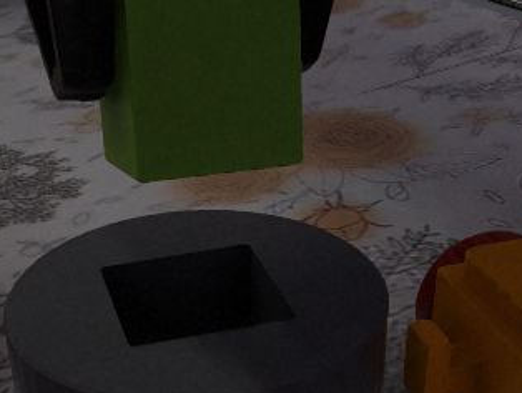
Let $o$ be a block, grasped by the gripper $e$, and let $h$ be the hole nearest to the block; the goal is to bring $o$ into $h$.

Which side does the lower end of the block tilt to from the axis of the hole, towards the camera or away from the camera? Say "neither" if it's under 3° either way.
Towards
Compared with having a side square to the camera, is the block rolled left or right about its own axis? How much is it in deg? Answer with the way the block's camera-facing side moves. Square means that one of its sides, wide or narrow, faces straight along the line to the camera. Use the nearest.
Right, 15°
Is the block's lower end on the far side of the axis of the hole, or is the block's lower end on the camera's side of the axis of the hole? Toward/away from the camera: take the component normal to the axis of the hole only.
Camera's side
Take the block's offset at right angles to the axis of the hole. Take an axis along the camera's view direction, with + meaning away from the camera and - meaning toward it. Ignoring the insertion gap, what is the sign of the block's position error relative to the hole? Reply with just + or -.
-
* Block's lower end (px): (199, 163)
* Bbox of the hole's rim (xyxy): [99, 243, 297, 347]
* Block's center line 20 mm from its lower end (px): (191, 25)
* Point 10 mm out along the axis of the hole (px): (190, 237)
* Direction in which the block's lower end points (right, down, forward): [0.08, 0.93, 0.36]
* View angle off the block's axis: 81°
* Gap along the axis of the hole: 23.5 mm
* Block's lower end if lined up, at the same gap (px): (186, 158)
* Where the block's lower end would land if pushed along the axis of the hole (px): (205, 297)
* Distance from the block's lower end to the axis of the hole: 2.8 mm
